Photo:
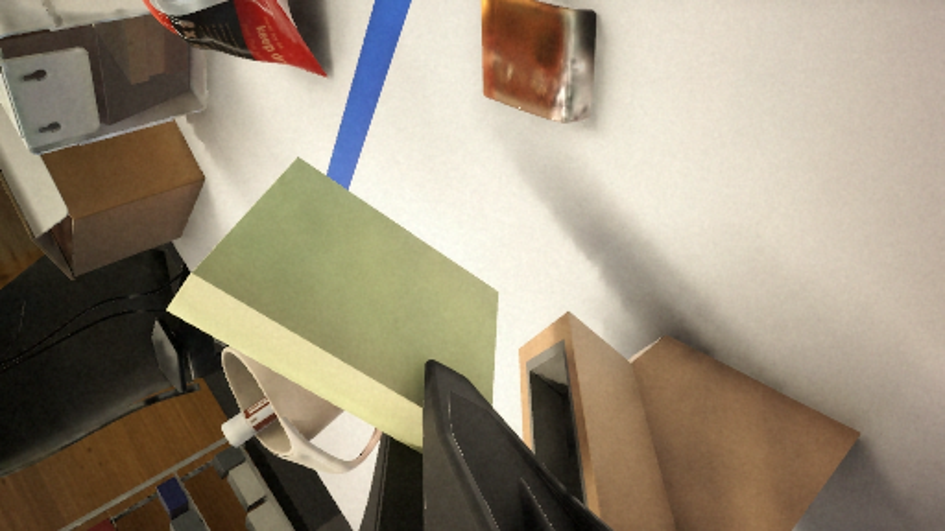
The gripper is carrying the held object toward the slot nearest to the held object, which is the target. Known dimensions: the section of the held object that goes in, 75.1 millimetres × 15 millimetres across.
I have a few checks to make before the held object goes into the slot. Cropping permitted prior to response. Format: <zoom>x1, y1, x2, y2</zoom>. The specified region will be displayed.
<zoom>160, 51, 640, 531</zoom>
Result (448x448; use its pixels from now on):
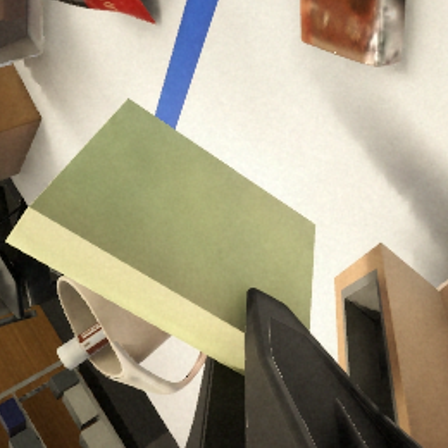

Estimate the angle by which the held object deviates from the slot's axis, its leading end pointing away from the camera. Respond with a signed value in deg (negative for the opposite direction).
-5

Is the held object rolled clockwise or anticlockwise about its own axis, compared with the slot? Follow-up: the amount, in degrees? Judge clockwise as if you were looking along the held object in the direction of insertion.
anticlockwise, 1°

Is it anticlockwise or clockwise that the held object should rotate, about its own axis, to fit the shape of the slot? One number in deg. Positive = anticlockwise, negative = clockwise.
-1

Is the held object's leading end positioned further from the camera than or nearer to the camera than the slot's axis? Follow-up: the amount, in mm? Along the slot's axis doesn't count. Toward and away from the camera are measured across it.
further, 3.3 mm
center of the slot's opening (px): (367, 363)
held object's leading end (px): (298, 296)
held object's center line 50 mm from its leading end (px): (167, 204)
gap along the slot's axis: 33.3 mm
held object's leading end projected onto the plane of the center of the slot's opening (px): (369, 349)
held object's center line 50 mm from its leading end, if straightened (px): (171, 203)
